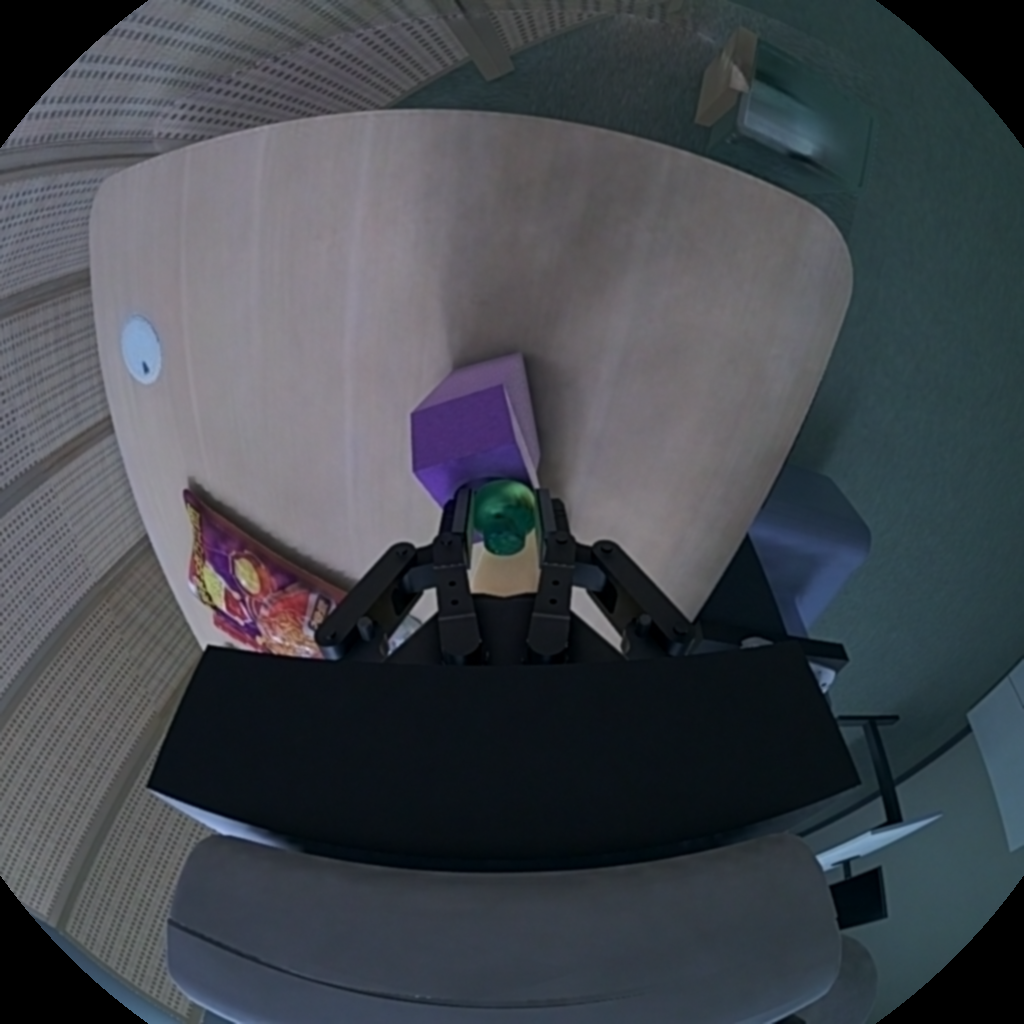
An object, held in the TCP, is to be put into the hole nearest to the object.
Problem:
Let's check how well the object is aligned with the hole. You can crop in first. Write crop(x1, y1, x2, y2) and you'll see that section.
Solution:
crop(440, 410, 600, 570)
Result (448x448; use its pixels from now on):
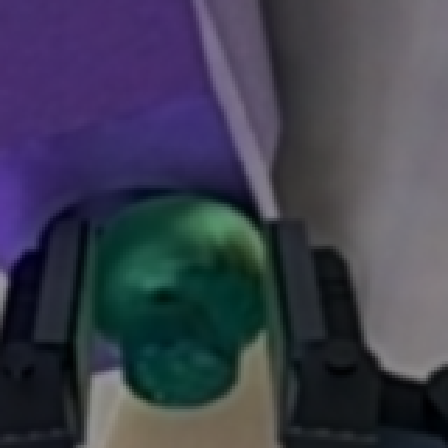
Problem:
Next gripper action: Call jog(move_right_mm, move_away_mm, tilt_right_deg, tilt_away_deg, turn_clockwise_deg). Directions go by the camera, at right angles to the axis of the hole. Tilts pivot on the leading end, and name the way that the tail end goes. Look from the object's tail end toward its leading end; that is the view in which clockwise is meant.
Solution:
jog(-9.1, -0.6, 7, 11, 0)
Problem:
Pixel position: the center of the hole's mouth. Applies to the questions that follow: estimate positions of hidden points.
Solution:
[127, 240]
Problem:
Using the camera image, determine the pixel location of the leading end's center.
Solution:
[179, 253]
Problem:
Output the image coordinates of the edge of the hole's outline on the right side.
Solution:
[217, 224]
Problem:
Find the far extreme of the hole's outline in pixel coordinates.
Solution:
[136, 285]
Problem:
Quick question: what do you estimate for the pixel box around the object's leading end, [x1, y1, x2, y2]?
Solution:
[94, 193, 263, 307]
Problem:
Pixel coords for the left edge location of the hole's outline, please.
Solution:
[37, 256]
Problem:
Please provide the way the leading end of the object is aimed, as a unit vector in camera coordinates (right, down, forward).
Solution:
[-0.03, -0.76, 0.65]
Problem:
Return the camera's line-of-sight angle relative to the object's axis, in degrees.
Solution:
48.0°
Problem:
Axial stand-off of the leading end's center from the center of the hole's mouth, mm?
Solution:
4 mm
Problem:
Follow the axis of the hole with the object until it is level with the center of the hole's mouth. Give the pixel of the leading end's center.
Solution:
[175, 233]
